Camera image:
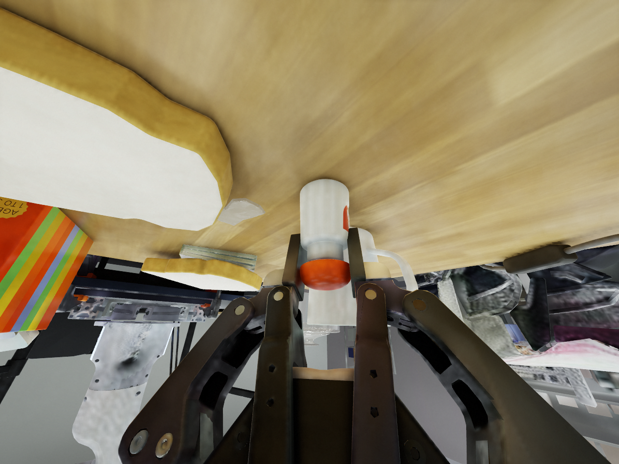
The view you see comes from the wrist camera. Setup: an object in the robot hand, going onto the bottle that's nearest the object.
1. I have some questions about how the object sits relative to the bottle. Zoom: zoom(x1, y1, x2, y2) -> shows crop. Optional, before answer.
zoom(280, 220, 380, 320)
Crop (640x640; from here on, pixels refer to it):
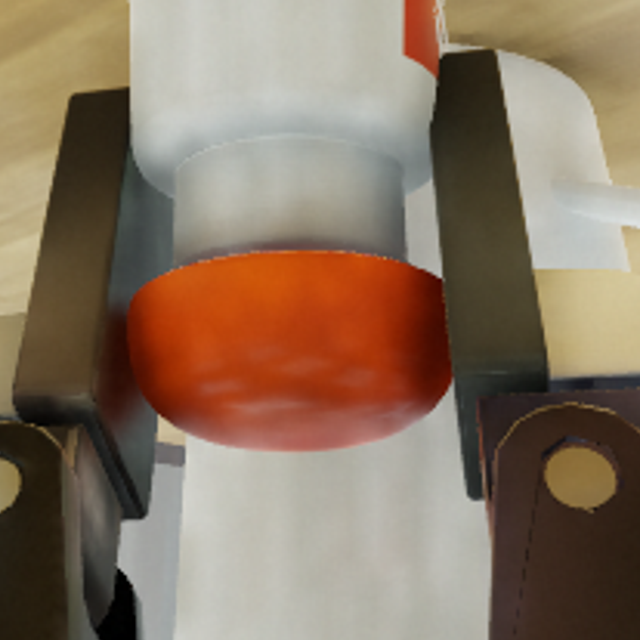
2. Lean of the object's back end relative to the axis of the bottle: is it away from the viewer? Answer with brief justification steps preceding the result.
Leading end at (290, 305)
10 mm back along its center line: (295, 415)
If it were straight, that would be at (292, 417)
The difference has a component of 1.1 px toward the viewer
At about 2.03 px/mm, that's 1.1 / 2.03 = 0.5 mm
Its back end leans asin(0.5 / 10) = 3° that way, so its leading end points away from the viewer
So: no
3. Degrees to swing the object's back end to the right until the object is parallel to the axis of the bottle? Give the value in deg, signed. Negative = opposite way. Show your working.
Leading end at (290, 305)
10 mm back along its center line: (295, 415)
If it were straight, that would be at (292, 417)
The difference has a component of 2.8 px to the right
At about 11.43 px/mm, that's 2.8 / 11.43 = 0.2 mm
Its back end leans asin(0.2 / 10) = 1° that way, so its leading end points to the left
So: -1
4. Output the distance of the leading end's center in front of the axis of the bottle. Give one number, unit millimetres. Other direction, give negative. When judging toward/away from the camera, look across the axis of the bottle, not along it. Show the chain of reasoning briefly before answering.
Leading end at (290, 305), bottle at (290, 277)
Gap along the axis ≈ 3.1 mm
Pushed straight on, it lands at (290, 272)
Its miss has a component of 5.7 px toward the viewer
Scale that way ≈ 3.03 px/mm
Offset = 5.7 / 3.03 = 1.9 mm
So: 1.9
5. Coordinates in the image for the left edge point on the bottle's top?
(172, 278)
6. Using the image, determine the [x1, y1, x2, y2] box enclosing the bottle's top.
[174, 242, 408, 307]
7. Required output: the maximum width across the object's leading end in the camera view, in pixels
328
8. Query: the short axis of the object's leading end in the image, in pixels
104
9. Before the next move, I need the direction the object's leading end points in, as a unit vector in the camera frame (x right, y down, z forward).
[0.00, -0.88, 0.48]
